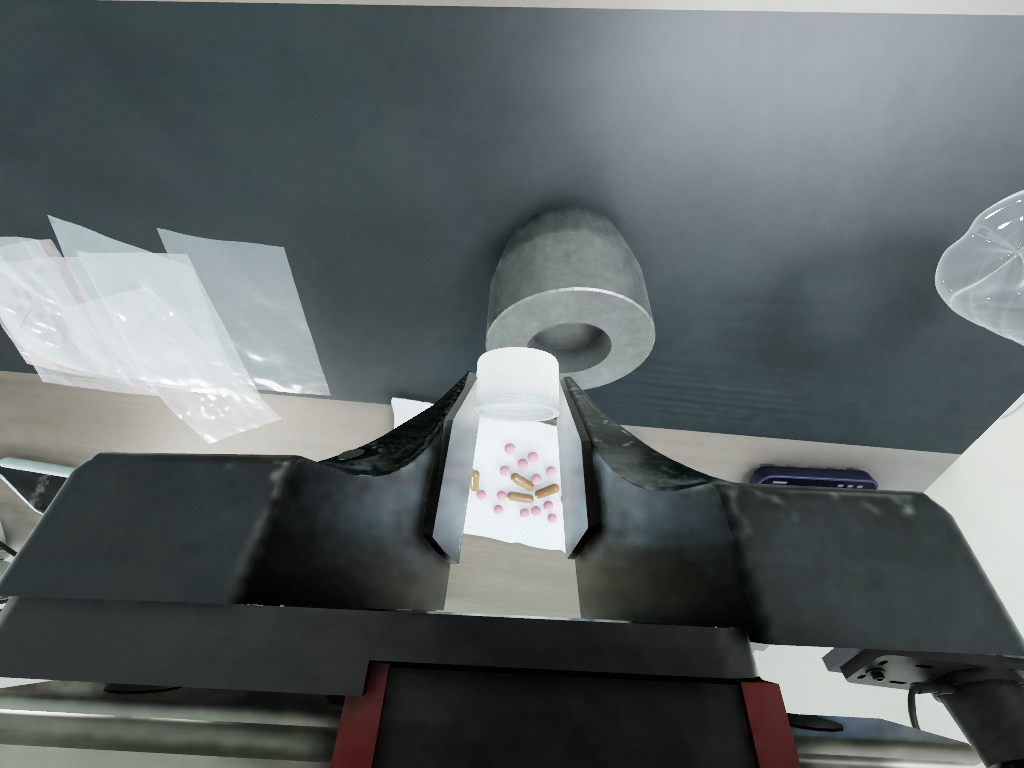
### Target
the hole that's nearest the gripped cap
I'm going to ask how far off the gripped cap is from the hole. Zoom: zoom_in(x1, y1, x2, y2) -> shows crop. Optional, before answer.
zoom_in(310, 210, 640, 540)
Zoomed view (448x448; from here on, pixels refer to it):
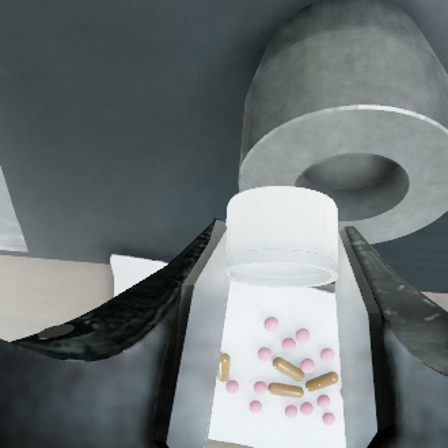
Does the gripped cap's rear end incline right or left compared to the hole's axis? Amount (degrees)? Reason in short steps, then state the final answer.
Leading end at [282, 205]
20 mm back along its center line: [279, 272]
If it were straight, that would be at [280, 266]
The difference has a component of 2.2 px left
At about 3.66 px/mm, that's 2.2 / 3.66 = 0.6 mm
Its rear end leans asin(0.6 / 20) = 2° that way, so its leading end points right
So: left, 2 degrees
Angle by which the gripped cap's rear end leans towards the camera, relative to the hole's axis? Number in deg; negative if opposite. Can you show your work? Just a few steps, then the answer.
If it were straight, the gripped cap would be seen about 55° from end-on
It's seen about 69° from end-on
Its rear end leans 69 - 55 = 14° farther from the camera, so its leading end points closer to the camera
So: -14
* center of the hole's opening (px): [350, 190]
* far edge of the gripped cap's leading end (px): [286, 223]
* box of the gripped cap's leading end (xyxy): [227, 183, 337, 222]
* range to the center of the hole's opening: 14.8 cm
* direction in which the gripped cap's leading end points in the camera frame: [0.04, -0.95, 0.30]
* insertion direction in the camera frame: [0.03, -0.85, 0.52]
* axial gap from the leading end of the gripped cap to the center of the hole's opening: 4.4 mm
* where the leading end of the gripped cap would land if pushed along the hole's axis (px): [282, 193]
